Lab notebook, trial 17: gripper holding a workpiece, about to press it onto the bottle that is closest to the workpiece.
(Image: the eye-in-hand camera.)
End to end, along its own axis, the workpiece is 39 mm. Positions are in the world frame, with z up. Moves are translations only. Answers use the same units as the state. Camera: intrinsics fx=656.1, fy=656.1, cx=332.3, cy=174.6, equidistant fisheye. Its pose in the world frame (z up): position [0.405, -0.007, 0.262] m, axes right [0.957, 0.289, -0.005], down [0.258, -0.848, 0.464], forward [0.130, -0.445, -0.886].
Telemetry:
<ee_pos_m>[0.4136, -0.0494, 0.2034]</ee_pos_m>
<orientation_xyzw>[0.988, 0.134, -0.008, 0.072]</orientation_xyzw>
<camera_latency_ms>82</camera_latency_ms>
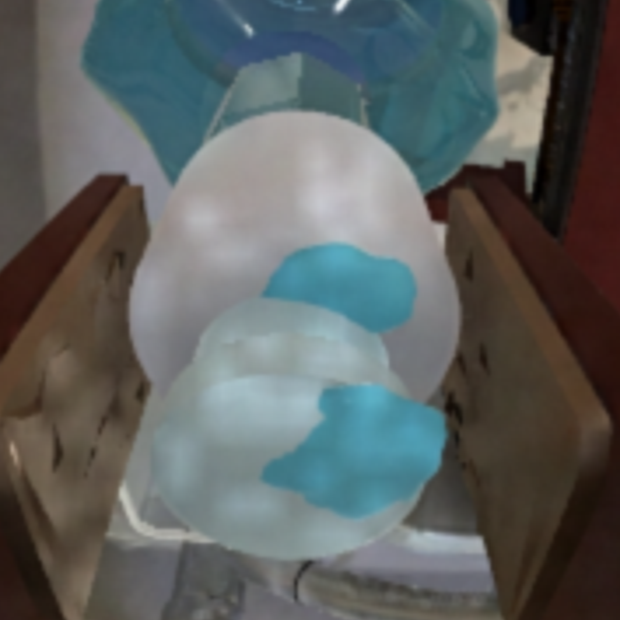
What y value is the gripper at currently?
-0.0494 m
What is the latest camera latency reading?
82 ms
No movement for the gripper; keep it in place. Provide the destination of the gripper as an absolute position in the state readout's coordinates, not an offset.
[0.4136, -0.0494, 0.2034]
